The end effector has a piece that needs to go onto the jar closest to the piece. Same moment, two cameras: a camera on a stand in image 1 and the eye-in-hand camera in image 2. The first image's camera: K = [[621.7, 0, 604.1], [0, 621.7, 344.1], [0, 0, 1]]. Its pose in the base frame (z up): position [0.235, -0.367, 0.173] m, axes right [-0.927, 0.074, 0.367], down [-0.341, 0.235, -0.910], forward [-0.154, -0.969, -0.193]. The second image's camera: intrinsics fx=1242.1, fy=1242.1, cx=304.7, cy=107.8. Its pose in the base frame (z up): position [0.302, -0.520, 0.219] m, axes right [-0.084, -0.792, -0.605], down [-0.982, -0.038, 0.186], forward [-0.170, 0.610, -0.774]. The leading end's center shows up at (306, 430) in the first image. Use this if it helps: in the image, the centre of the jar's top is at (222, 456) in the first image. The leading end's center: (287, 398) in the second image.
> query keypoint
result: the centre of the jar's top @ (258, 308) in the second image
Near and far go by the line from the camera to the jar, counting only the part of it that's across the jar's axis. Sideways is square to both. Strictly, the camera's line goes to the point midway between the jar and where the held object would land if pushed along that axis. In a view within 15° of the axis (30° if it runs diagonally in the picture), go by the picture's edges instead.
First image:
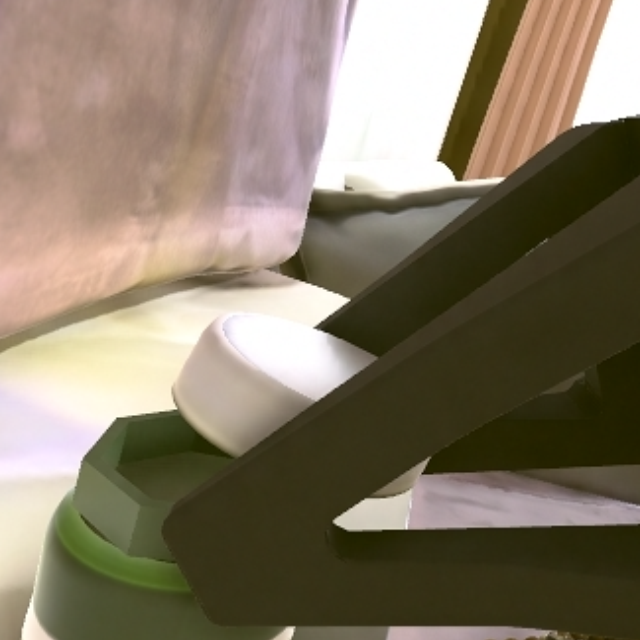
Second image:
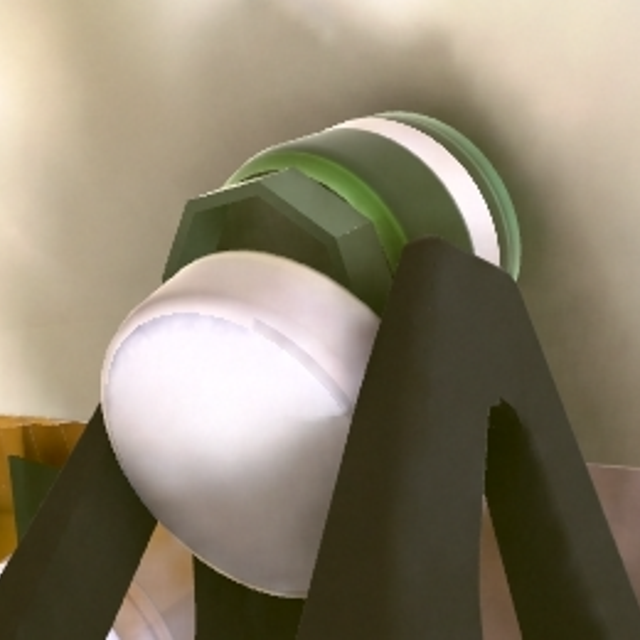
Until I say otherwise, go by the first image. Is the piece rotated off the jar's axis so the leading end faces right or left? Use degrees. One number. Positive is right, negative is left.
-10.1
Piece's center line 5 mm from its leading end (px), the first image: (323, 398)
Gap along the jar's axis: 3.7 mm
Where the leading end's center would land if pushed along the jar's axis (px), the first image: (298, 455)
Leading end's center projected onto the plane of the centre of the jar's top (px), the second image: (311, 384)
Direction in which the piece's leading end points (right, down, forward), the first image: [-0.50, 0.86, 0.08]
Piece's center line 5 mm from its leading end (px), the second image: (259, 427)
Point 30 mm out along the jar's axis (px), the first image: (287, 226)
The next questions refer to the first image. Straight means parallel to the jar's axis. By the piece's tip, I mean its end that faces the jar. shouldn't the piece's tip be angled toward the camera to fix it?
no
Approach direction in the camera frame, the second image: [0.60, -0.19, 0.77]
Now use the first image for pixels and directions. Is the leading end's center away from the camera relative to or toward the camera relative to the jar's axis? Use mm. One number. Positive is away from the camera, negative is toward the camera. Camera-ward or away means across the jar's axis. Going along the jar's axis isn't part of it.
3.5
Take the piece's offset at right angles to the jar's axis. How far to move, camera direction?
3.5 mm toward the camera.
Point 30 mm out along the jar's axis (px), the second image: (25, 423)
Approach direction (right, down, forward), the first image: [-0.37, 0.91, 0.19]
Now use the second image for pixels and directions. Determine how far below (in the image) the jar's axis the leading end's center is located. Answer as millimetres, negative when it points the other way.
9.0
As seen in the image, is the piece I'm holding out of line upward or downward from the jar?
downward
